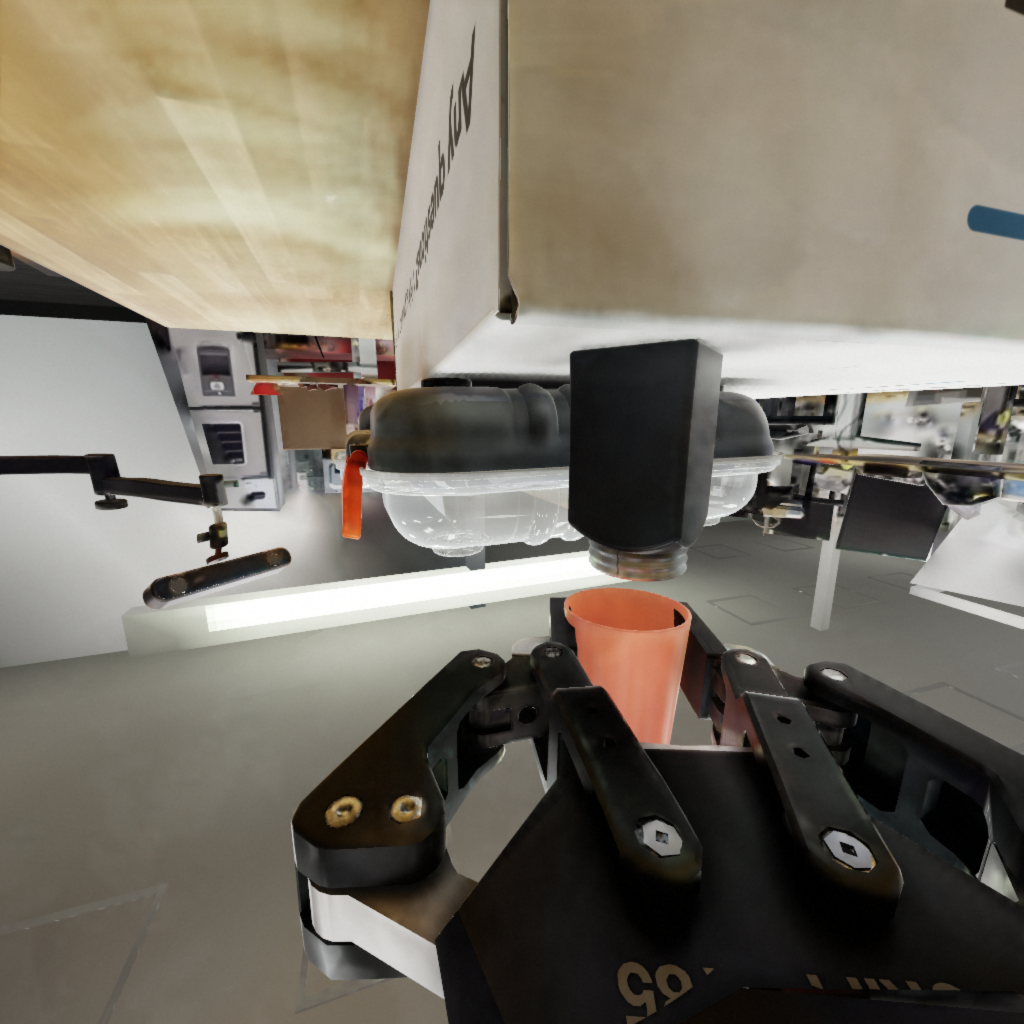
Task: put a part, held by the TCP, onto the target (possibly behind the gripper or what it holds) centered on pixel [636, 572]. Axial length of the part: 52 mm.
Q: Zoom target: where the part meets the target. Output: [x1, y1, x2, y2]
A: [470, 490, 730, 750]
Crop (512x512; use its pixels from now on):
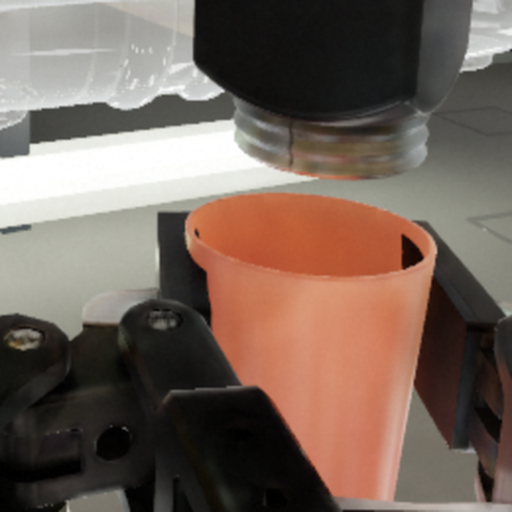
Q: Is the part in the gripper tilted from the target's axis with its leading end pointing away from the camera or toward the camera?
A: away
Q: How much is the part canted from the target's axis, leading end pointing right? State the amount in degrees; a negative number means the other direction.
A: -1
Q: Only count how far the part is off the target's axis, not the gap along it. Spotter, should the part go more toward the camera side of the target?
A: No
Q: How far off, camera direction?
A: 2.5 mm too close to the camera.
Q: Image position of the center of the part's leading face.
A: (307, 227)
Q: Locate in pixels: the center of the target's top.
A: (328, 163)
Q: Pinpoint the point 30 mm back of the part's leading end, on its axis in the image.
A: (300, 395)
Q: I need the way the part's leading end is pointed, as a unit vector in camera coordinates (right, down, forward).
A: [0.00, -0.99, -0.13]
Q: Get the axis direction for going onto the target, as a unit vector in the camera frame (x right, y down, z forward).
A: [0.00, -0.98, -0.20]
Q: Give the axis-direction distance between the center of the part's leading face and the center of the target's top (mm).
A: 10.7 mm
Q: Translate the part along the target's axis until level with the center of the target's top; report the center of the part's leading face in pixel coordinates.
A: (310, 166)
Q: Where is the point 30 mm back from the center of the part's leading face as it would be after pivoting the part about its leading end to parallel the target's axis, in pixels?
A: (298, 388)
